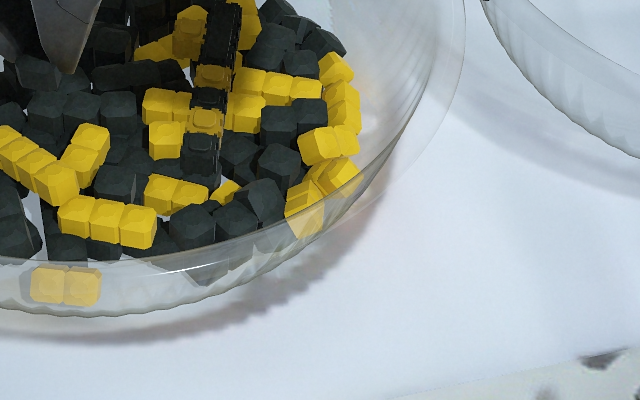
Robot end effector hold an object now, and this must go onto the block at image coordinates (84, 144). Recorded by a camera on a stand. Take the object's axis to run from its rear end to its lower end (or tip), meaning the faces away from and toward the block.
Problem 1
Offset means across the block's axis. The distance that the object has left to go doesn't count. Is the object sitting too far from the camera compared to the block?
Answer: Yes
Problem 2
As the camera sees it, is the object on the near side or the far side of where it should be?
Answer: the far side
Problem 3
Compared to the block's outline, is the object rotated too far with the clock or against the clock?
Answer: against
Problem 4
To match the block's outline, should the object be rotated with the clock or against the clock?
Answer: with
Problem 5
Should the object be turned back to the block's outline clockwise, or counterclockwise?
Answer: clockwise
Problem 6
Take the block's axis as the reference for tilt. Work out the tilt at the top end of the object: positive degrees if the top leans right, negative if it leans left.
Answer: -4°
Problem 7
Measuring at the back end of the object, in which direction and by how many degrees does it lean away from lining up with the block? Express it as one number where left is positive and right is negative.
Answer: +4°
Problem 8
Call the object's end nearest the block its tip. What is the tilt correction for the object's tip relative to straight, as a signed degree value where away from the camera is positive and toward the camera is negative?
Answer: -9°
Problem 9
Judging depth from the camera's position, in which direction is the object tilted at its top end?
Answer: Toward the camera's position
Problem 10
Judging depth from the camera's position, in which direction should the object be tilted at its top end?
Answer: Away from the camera's position
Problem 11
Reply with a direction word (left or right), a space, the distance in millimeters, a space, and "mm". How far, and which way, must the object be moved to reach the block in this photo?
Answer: right 5.5 mm
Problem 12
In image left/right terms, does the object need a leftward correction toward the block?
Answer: No
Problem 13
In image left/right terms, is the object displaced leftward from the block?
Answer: Yes
